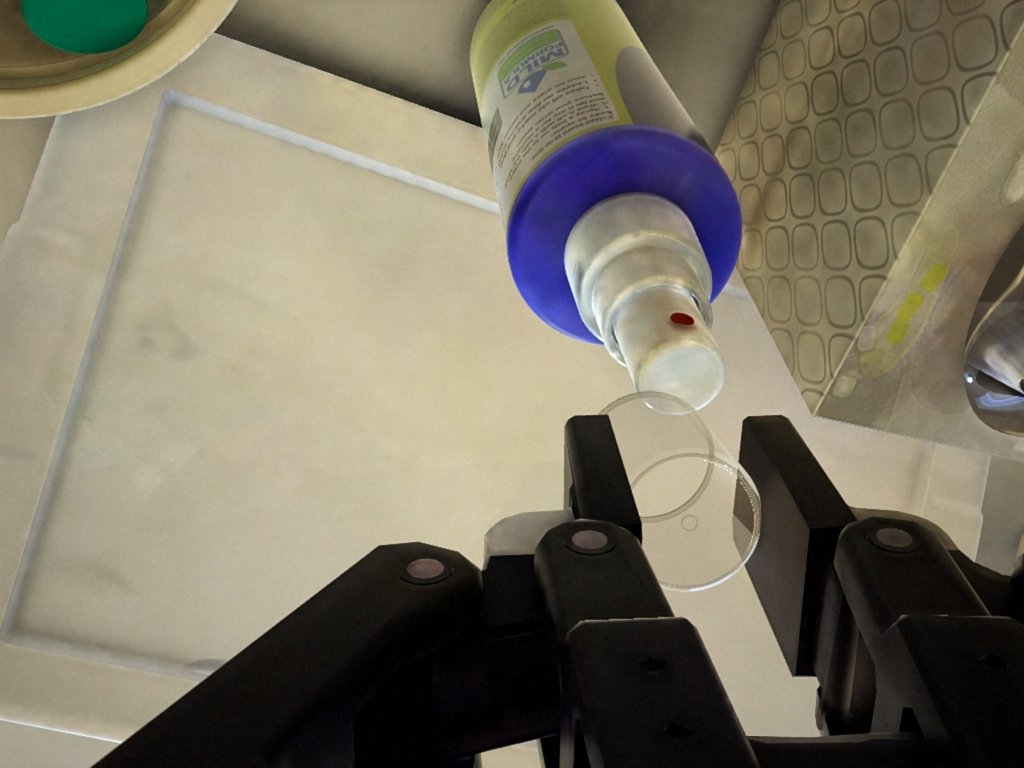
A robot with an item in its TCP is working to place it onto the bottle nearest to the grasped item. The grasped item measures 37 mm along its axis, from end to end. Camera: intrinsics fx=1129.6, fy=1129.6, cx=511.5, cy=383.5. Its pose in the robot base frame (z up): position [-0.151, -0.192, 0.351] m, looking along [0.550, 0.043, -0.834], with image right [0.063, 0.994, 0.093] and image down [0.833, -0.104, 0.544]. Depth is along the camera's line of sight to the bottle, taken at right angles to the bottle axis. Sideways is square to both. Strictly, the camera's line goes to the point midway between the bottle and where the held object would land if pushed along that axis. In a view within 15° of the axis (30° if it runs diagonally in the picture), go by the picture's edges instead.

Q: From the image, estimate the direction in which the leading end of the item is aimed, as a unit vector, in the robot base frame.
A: [0.38, 0.02, -0.92]

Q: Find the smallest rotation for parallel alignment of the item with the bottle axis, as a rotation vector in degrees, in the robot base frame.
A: [-1, 23, 0]

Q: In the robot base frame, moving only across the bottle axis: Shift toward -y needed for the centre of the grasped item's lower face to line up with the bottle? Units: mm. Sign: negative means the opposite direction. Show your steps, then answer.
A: Move to the right ≈ 10.0 mm, along [-0.29, 0.96, 0.00]
Move further from the camera ≈ -6.4 mm, along [0.96, 0.29, 0.00]
y: 10.0 × 0.96 + -6.4 × 0.29 = 7.7 mm
Answer: -7.7

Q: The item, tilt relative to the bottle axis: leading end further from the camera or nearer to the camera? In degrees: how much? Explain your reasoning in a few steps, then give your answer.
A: If it were straight, the item would be seen about 39° from end-on
It's seen about 17° from end-on
Its back end leans 39 - 17 = 22° nearer to the camera, so its leading end points further from the camera
Answer: further, 22°

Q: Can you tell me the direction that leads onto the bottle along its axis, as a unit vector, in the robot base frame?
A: [0.00, 0.00, -1.00]

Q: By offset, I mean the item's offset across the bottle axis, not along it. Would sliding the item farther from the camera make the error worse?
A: Yes

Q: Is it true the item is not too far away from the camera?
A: No
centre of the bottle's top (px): (681, 379)
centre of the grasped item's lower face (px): (647, 457)
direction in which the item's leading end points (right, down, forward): [-0.04, -0.19, 0.98]
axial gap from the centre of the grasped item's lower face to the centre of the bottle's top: 9.3 mm
